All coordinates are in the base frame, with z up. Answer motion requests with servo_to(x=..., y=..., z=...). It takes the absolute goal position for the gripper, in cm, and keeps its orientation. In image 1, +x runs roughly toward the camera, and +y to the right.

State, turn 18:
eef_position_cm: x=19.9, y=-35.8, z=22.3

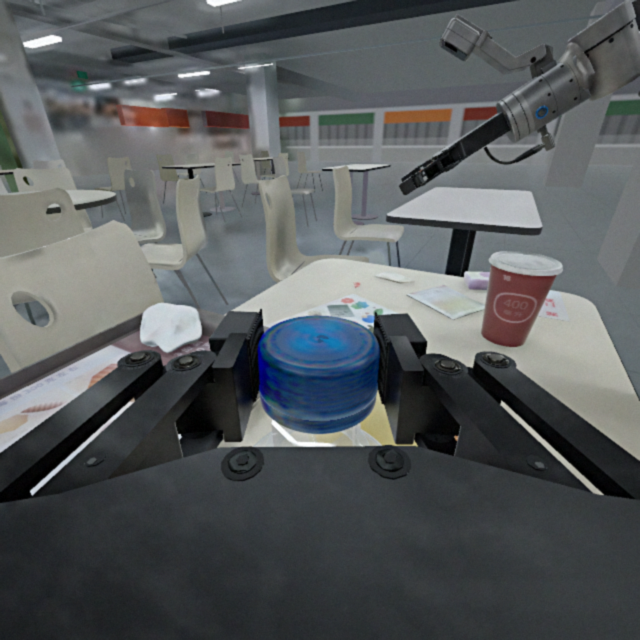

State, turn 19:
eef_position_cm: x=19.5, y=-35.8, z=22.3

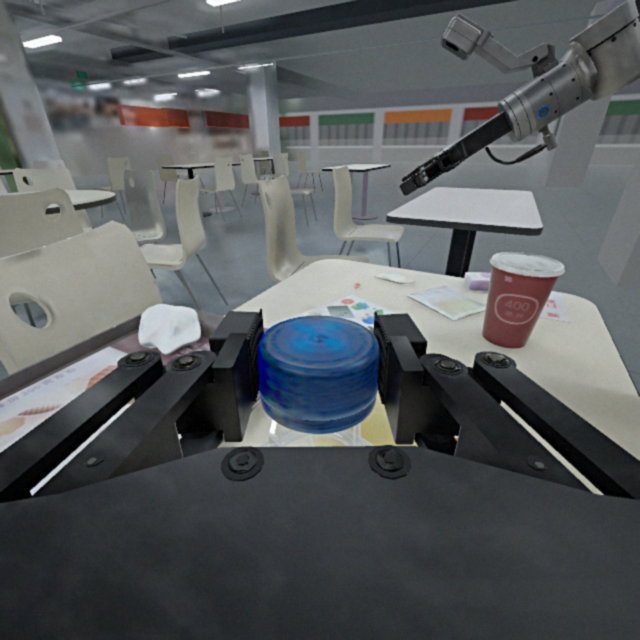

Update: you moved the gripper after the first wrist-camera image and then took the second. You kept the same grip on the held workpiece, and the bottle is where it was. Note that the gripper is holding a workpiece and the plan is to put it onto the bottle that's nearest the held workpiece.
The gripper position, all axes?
x=19.5, y=-35.8, z=22.3

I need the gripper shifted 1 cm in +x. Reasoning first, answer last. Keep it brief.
Now at x=19.5, y=-35.8, z=22.3
Move by x=1.0, y=0.0, z=0.0
x: 19.5 + 1.0 = 20.5
y: -35.8 + 0.0 = -35.8
z: 22.3 + 0.0 = 22.3
Final answer: servo_to(x=20.5, y=-35.8, z=22.3)

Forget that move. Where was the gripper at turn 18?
x=19.9, y=-35.8, z=22.3
